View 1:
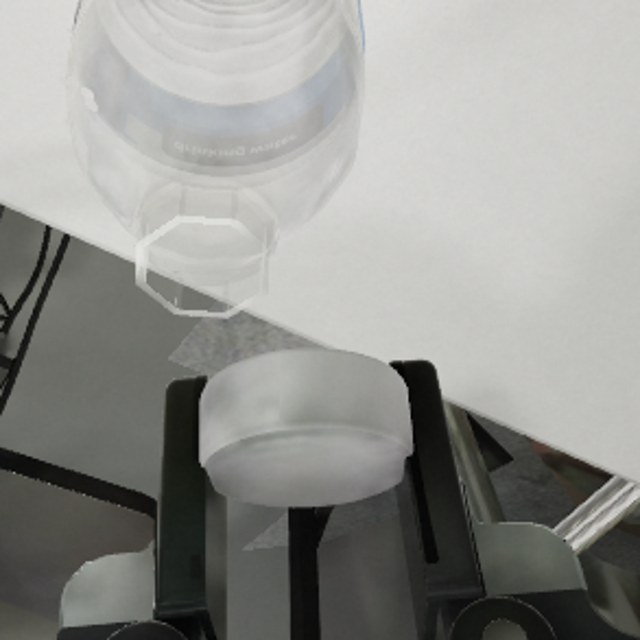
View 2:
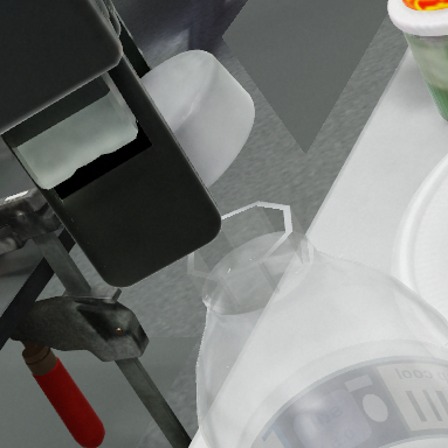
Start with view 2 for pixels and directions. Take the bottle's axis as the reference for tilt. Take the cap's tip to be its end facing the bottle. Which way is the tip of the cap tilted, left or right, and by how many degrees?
Right, 13 degrees

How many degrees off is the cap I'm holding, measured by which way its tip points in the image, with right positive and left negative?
13°

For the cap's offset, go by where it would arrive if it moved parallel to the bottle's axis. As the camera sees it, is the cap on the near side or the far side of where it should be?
the near side
